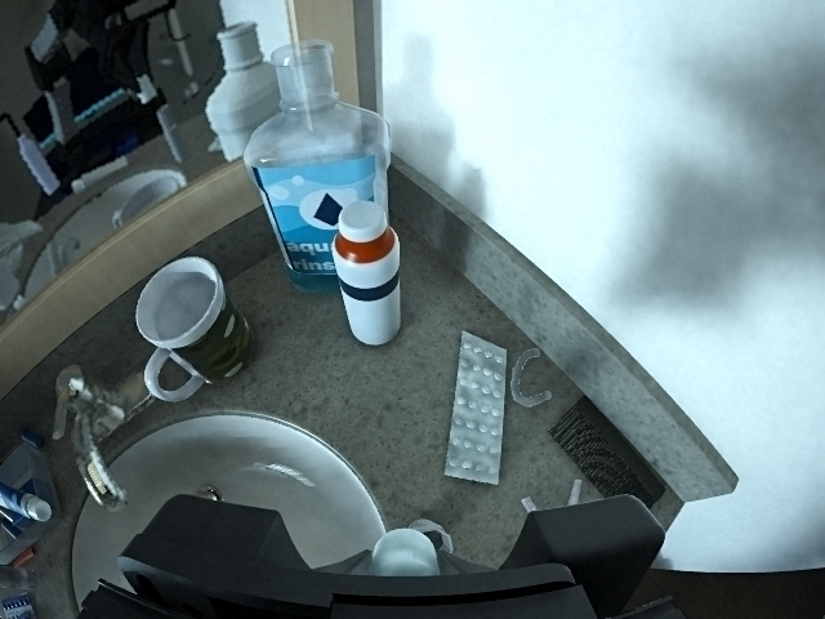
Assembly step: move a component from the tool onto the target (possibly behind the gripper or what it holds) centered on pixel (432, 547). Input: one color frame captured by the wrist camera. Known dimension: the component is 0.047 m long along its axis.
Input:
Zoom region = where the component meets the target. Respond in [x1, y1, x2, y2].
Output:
[320, 469, 470, 619]
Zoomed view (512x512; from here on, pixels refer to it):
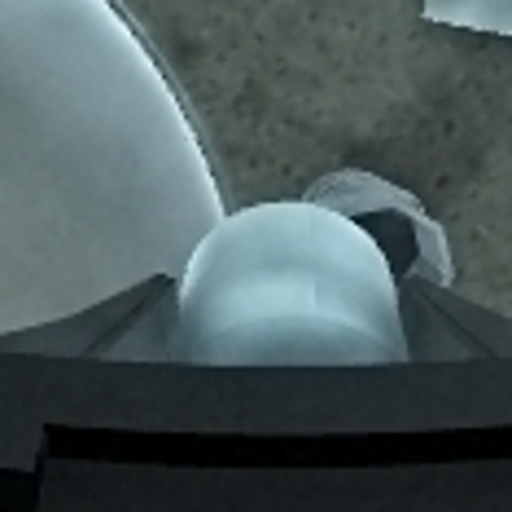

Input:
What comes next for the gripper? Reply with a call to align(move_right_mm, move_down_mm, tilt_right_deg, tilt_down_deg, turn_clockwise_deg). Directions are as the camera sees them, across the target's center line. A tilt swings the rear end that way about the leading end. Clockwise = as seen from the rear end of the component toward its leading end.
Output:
align(15.9, -0.1, 0, -15, 0)

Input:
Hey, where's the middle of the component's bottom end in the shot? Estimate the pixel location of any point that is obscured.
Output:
[287, 289]

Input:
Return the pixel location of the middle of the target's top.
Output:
[382, 266]

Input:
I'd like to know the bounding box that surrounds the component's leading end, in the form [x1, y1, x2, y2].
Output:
[187, 199, 388, 374]

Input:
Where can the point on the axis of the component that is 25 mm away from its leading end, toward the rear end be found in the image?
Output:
[288, 357]

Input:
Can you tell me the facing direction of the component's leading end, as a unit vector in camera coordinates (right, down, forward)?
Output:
[-0.02, 0.29, 0.96]

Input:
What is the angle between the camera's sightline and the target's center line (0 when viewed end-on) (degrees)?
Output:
7 degrees

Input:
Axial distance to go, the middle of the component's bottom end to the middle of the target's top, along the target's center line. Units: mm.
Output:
Unclear when looking along the axis: roughly 20 to 43 mm. A look from the side would settle it.

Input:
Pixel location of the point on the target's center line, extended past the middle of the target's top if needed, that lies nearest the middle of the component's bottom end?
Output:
[398, 287]

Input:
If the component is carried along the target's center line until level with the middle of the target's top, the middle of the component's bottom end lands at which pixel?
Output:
[287, 267]

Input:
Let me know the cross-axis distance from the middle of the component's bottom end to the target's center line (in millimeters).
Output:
15.9 mm
